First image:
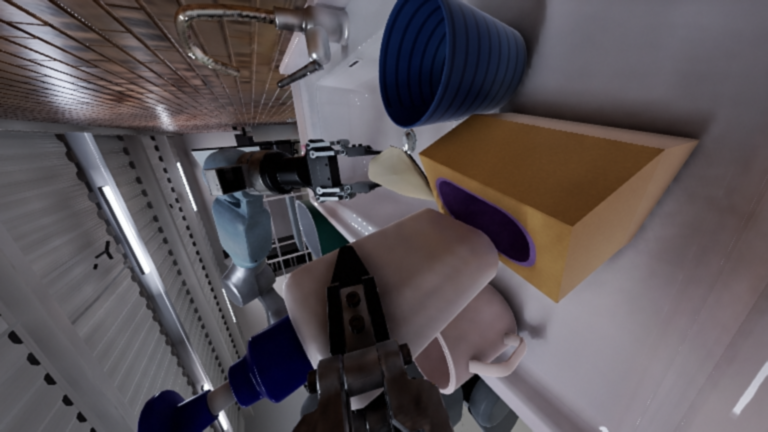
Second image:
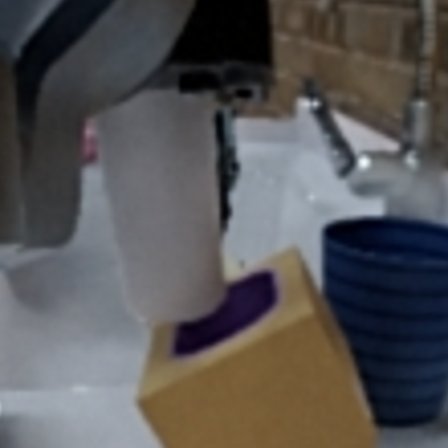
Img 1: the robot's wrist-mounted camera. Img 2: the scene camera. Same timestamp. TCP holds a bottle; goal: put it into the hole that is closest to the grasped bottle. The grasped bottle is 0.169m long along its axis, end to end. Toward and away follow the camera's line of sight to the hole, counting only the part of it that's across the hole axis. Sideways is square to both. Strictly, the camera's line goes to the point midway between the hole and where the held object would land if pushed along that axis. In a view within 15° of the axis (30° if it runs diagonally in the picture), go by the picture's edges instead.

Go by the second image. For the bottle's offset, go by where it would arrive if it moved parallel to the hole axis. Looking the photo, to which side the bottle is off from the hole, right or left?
Left

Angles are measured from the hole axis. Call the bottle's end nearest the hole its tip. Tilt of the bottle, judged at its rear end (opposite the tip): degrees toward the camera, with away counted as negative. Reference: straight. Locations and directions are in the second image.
15°

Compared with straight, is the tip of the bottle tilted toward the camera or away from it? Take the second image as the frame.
The tip is tilted 15° away from the camera.

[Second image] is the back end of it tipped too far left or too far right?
right

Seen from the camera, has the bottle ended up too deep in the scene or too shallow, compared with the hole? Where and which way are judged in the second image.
Too deep

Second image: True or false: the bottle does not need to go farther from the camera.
True
